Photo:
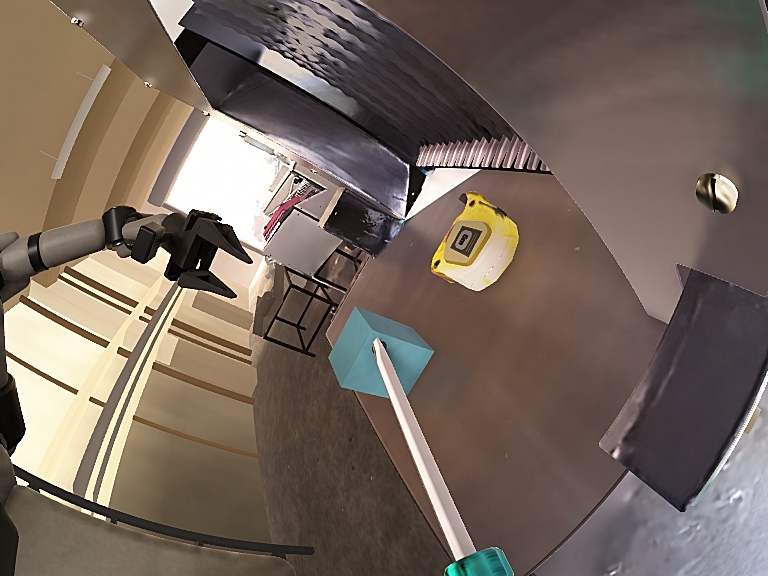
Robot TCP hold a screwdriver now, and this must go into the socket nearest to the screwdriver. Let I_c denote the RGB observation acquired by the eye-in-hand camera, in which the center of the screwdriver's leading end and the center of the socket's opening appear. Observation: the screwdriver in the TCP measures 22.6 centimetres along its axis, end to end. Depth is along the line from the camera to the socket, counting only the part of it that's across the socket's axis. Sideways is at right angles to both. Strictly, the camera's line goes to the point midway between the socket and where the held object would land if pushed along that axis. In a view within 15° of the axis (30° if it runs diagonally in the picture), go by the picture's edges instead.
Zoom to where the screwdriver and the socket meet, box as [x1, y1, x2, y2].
[310, 280, 410, 380]
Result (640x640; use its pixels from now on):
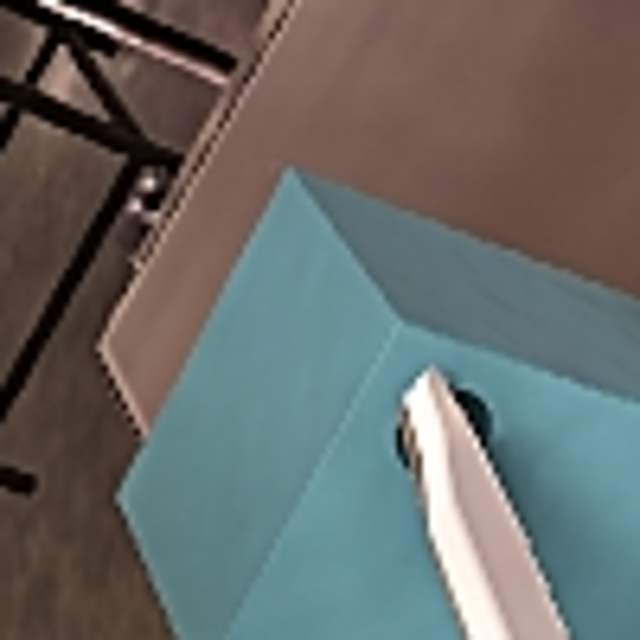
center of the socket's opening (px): (442, 434)
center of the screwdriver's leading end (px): (416, 389)
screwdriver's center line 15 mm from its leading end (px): (451, 485)
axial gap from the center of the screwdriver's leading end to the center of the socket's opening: 5 mm
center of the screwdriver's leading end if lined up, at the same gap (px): (459, 458)
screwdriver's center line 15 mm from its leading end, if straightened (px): (474, 471)
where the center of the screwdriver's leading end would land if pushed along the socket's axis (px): (399, 365)

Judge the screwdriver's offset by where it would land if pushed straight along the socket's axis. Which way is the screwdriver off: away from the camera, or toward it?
toward

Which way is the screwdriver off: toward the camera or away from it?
Toward the camera, 10 mm.

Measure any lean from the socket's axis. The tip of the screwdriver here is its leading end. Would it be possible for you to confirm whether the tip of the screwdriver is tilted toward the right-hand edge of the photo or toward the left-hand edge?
It is tilted toward the right-hand edge.

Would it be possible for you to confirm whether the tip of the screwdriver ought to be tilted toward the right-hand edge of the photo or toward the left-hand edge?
It ought to be tilted toward the left-hand edge.
